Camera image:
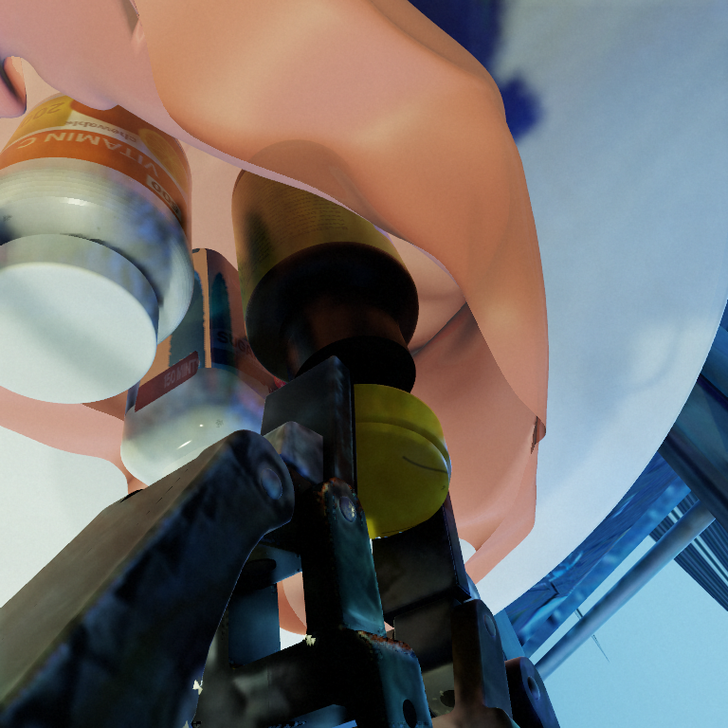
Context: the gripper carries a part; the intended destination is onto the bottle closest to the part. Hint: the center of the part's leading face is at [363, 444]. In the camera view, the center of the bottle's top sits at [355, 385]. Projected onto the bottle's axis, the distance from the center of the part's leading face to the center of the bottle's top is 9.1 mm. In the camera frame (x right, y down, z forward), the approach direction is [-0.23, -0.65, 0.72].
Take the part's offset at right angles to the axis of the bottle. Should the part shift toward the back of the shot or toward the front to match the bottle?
Toward the front
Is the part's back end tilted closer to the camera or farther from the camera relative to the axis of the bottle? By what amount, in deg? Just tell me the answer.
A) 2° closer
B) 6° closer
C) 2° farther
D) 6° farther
B
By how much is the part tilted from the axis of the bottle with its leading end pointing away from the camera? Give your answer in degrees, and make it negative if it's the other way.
6
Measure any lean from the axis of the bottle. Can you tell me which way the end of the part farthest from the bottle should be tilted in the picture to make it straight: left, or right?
Right
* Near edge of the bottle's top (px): [341, 338]
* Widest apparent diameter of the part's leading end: 159 px
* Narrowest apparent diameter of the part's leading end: 111 px
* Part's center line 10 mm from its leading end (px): [364, 475]
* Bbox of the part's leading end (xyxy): [283, 384, 443, 494]
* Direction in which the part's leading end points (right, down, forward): [-0.03, -0.62, 0.79]
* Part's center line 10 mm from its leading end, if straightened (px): [373, 476]
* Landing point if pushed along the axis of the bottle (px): [355, 418]
